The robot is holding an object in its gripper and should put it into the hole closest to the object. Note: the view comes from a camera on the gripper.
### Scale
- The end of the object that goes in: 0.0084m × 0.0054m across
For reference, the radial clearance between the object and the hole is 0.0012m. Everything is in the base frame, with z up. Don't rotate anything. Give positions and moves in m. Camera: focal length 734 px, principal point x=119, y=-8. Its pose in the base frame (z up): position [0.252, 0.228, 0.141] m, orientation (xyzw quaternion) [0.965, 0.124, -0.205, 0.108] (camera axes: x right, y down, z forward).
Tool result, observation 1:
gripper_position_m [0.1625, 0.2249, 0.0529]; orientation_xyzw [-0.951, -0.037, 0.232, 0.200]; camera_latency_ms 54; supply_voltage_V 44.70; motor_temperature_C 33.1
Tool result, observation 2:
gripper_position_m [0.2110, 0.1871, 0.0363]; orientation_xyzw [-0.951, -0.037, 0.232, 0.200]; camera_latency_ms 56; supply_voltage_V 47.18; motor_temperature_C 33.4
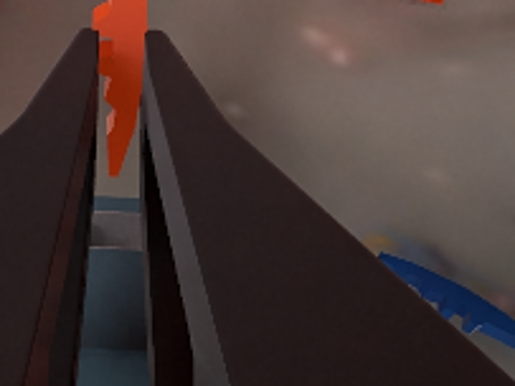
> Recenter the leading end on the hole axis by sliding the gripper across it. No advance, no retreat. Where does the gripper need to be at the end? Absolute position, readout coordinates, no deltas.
[0.2104, 0.1877, 0.0345]
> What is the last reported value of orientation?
[-0.951, -0.037, 0.232, 0.200]
